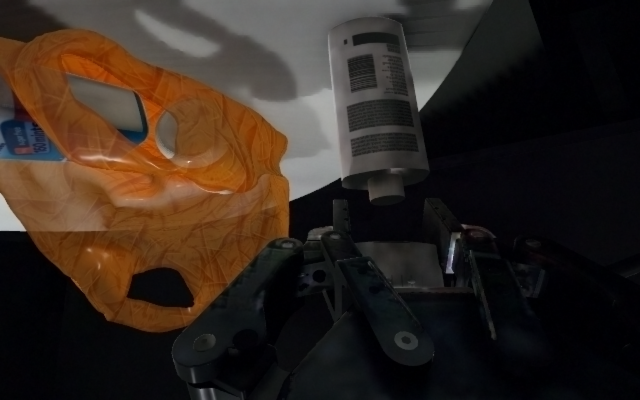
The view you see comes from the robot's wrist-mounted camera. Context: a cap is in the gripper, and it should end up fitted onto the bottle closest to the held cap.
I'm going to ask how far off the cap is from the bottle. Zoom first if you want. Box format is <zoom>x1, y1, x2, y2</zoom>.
<zoom>320, 160, 470, 310</zoom>
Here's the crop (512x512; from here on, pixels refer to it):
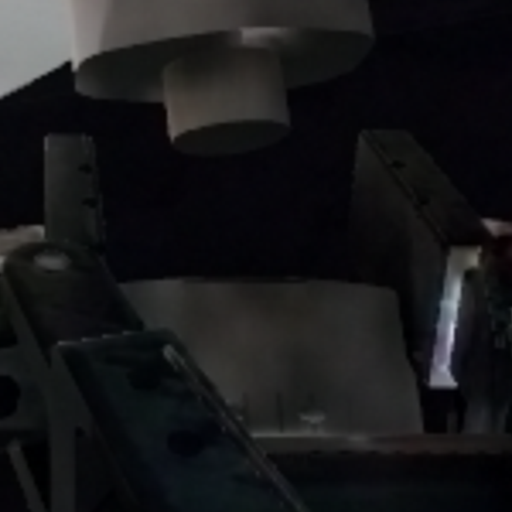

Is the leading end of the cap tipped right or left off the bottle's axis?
right

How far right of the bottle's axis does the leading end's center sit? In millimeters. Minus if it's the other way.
-2.6

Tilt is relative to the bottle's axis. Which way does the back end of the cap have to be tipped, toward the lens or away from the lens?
Away from the lens

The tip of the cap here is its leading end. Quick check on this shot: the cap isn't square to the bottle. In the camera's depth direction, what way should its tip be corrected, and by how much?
Toward the camera, 8.6°

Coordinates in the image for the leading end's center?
(235, 306)

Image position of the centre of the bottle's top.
(230, 138)

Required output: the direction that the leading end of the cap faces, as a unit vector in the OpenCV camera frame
[0.02, -0.91, 0.42]

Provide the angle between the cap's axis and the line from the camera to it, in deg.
74.2°

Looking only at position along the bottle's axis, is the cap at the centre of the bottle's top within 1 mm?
no

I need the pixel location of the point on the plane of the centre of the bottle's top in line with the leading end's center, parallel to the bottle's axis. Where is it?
(213, 141)

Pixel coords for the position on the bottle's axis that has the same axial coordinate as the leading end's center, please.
(253, 304)

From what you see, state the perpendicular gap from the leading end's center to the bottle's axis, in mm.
2.6 mm
